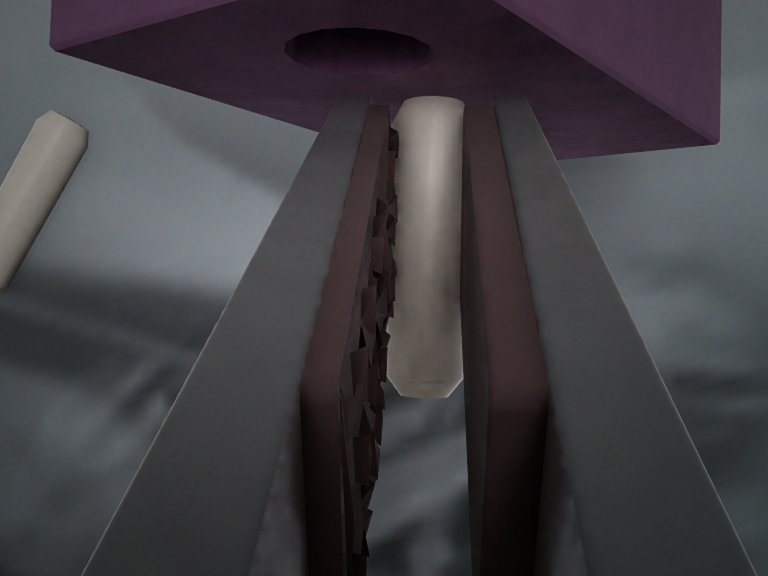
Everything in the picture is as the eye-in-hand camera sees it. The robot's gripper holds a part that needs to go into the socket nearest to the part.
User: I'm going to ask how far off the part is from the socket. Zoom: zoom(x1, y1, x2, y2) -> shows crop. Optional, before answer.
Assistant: zoom(270, 0, 700, 430)
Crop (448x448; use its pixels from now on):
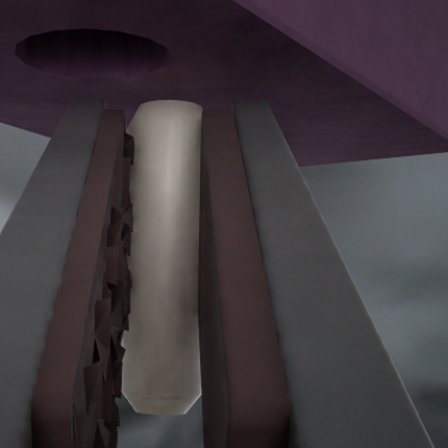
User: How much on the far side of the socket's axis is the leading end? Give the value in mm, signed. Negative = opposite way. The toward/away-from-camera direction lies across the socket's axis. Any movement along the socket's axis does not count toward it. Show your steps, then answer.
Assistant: Leading end at (170, 103), socket at (92, 55)
Gap along the axis ≈ 1.5 mm
Pushed straight in, it lands at (171, 89)
Its miss has a component of 31.6 px away from the camera
Scale that way ≈ 2.95 px/mm
Offset = 31.6 / 2.95 = 10.7 mm
=> 10.7
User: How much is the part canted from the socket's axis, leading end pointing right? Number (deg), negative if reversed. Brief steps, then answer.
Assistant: Leading end at (170, 103)
30 mm back along its center line: (161, 386)
If it were straight, that would be at (162, 387)
The difference has a component of 0.8 px left
At about 9.55 px/mm, that's 0.8 / 9.55 = 0.1 mm
Its back end leans asin(0.1 / 30) = 0° that way
=> 0
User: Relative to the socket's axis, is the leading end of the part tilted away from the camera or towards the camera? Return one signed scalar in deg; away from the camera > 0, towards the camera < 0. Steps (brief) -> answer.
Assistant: If it were straight, the part would be seen about 75° from end-on
It's seen about 76° from end-on
Its back end leans 76 - 75 = 1° away from the camera, so its leading end points towards the camera
=> -1
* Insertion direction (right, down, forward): [0.03, -1.00, 0.05]
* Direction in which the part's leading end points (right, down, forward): [0.03, -1.00, 0.03]
